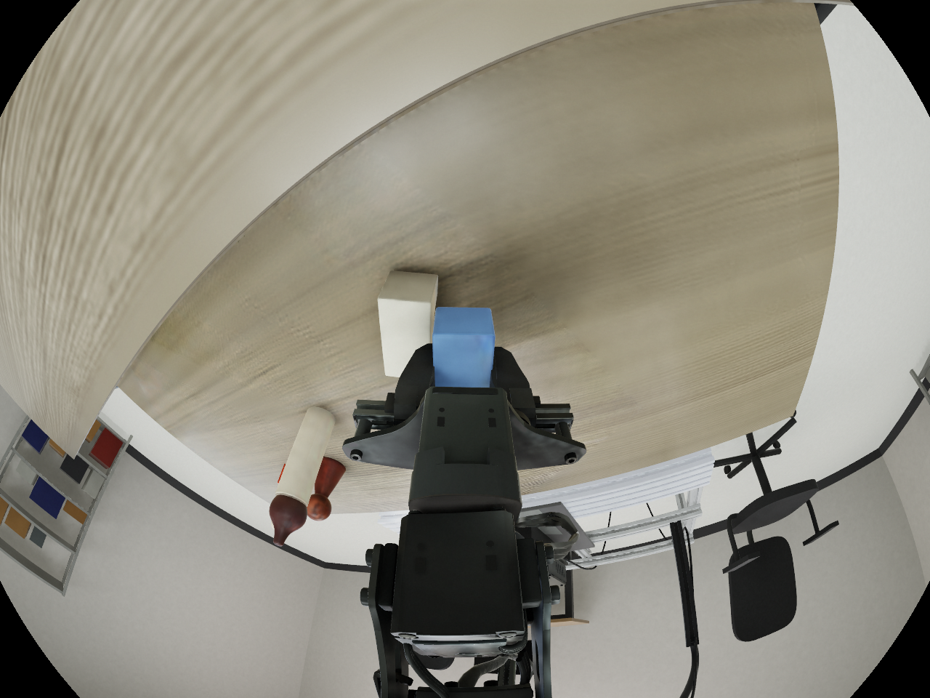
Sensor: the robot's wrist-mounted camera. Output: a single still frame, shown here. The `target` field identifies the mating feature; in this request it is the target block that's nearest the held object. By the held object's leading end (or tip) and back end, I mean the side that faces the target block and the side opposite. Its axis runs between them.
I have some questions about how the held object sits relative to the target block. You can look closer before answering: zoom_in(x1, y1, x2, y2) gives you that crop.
zoom_in(370, 200, 690, 520)
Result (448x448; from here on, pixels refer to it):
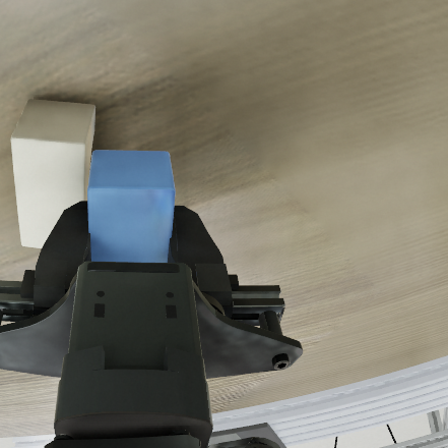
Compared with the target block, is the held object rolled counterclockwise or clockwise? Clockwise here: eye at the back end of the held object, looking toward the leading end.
counterclockwise
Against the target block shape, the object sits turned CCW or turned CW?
CCW
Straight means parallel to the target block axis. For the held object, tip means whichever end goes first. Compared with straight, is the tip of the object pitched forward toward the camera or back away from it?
The tip is pitched back away from the camera.
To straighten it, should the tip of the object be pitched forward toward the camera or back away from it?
The tip should be pitched forward toward the camera.
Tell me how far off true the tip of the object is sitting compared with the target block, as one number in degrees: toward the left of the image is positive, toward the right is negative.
3°
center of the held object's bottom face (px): [129, 217]
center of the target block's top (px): [49, 201]
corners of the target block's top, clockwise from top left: [9, 137], [86, 144], [83, 254], [20, 247]
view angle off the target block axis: 44 degrees
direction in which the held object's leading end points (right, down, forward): [-0.01, -0.55, 0.83]
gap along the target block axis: 0.007 m
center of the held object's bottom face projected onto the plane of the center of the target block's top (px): [130, 206]
